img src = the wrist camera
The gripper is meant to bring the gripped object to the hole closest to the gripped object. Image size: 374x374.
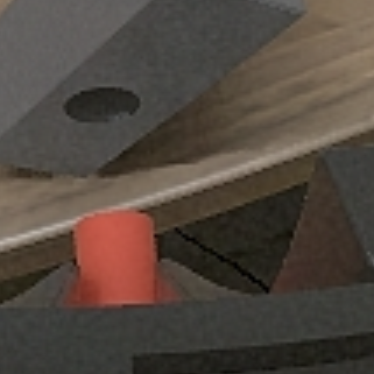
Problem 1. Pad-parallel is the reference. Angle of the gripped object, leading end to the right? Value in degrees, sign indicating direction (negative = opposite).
-2
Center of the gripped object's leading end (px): [113, 223]
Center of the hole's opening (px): [102, 106]
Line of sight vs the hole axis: 62°
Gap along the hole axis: 26.4 mm
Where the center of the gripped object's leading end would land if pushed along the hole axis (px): [102, 104]
